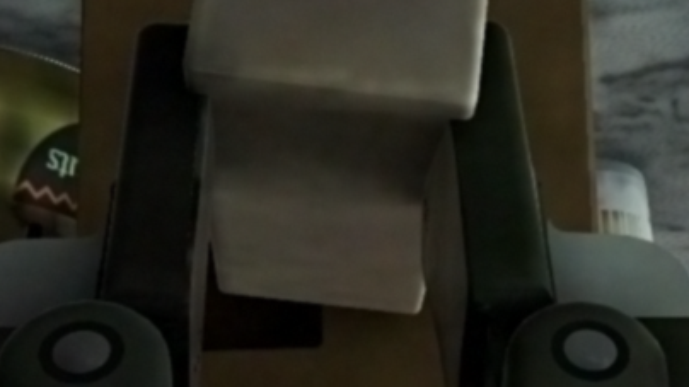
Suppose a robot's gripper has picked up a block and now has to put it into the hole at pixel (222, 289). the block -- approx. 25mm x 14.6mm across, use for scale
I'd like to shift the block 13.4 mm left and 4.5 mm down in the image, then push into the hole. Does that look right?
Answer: Not yet. Tilt the block's rear end 11 deg down in the image, pivoting on its leading end. Turn it 8 deg counterclockwise, as seen from its rear end. Then make that move, and guide it straight in.
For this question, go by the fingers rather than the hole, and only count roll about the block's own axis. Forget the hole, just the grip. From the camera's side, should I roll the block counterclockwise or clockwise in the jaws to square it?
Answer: counterclockwise
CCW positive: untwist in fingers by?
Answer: +7°
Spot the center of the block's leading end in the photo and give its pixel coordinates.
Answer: [326, 248]
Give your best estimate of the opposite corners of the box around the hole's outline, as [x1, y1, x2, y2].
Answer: [120, 227, 322, 353]
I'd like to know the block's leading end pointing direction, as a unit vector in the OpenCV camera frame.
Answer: [-0.11, 0.43, 0.90]
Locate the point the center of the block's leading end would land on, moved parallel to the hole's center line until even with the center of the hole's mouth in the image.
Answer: [325, 255]
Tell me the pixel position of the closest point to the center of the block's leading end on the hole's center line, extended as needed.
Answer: [216, 283]
